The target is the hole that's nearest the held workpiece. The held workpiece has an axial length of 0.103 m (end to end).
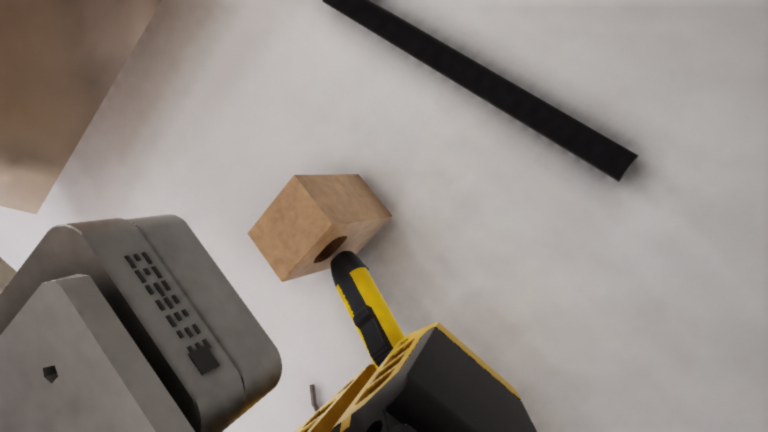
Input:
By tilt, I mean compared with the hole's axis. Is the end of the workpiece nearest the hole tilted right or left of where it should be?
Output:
right

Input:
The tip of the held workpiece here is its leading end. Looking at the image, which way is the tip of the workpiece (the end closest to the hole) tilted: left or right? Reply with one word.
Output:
right

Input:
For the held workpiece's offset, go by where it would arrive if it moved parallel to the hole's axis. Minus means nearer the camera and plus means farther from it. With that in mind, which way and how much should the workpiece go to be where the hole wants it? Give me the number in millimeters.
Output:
-10 mm

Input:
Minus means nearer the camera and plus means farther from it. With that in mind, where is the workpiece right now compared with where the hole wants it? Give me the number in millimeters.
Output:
+10 mm

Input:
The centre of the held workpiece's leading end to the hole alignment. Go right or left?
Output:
left

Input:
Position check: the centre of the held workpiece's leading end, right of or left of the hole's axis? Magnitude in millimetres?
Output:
right, 2 mm

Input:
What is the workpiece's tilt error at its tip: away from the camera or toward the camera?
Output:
The tip is off by 10° away from the camera.

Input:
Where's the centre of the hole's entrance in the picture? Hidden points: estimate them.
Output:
(330, 249)

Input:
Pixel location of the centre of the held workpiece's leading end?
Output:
(341, 257)

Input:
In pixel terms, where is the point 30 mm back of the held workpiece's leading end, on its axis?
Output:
(375, 321)

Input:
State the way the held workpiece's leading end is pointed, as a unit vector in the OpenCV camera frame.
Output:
[-0.46, -0.76, 0.46]

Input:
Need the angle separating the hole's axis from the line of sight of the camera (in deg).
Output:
73°

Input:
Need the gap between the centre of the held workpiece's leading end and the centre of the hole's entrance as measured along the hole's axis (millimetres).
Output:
2 mm

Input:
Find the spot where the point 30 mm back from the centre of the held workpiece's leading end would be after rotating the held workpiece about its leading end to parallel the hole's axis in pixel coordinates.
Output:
(387, 317)

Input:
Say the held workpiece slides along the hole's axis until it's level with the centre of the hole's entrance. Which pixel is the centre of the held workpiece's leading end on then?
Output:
(337, 252)

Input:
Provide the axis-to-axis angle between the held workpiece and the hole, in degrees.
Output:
13°
